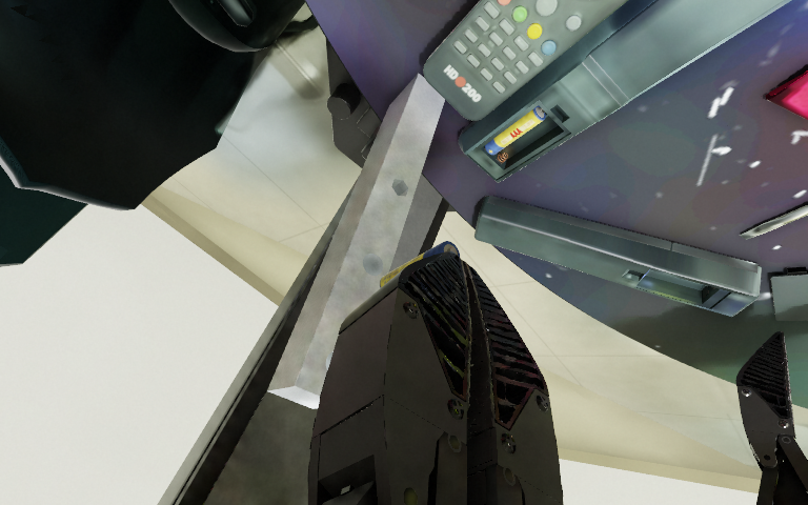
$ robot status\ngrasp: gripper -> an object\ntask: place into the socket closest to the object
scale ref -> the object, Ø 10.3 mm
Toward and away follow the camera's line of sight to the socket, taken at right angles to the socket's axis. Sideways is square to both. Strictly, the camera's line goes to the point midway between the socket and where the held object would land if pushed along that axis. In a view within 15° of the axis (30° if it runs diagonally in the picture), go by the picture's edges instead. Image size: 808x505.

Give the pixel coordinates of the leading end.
(388, 285)
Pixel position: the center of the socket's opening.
(373, 264)
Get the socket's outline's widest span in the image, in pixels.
23
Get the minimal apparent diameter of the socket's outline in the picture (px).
19
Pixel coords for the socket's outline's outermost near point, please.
(364, 268)
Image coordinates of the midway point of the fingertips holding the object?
(451, 262)
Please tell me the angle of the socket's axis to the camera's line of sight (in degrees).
34
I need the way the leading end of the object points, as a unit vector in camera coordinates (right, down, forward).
[-0.59, 0.36, 0.72]
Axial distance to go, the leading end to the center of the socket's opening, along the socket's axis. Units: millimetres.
12.3 mm
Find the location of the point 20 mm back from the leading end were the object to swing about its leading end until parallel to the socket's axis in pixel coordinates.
(412, 274)
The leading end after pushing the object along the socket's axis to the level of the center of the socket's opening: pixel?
(375, 292)
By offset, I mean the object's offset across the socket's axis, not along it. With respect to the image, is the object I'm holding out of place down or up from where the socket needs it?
down
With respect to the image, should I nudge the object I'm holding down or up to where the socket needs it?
up
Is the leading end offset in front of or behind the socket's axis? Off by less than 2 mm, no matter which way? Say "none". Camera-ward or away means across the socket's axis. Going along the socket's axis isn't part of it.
In front
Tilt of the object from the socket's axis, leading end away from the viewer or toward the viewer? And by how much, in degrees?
5° toward
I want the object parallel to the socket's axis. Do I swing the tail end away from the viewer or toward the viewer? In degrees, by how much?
5° toward
